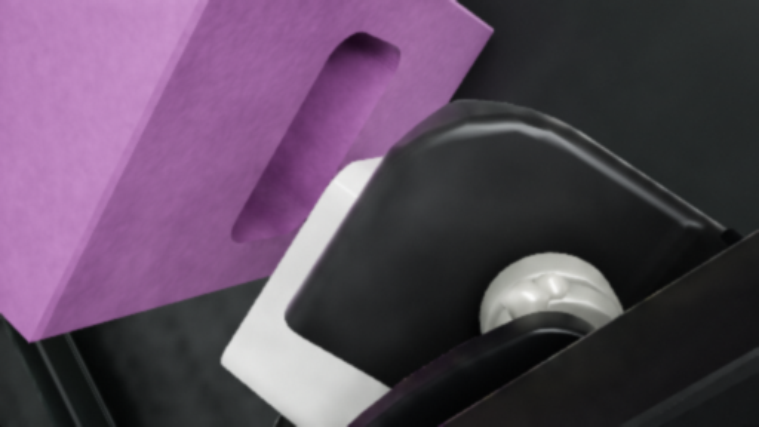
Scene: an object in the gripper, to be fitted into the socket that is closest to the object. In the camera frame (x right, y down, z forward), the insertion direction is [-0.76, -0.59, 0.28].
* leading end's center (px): [305, 258]
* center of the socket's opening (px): [319, 143]
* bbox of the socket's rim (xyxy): [233, 32, 400, 241]
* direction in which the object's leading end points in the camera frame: [-0.79, -0.59, 0.19]

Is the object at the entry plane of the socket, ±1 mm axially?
no
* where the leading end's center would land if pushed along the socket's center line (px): [251, 213]

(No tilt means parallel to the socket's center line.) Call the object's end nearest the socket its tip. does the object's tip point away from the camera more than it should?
no

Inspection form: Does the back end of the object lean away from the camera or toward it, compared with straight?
The back end leans 5.8° away from the camera.

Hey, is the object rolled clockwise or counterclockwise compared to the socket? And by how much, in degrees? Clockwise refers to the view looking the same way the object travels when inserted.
0.0°

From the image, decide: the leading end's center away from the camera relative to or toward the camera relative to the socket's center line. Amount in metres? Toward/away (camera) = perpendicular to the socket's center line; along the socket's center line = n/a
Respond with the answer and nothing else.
toward, 0.004 m

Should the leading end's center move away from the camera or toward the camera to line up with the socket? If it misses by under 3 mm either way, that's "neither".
away

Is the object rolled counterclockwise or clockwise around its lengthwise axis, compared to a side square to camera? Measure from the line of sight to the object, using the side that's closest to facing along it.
counterclockwise
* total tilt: 5.9°
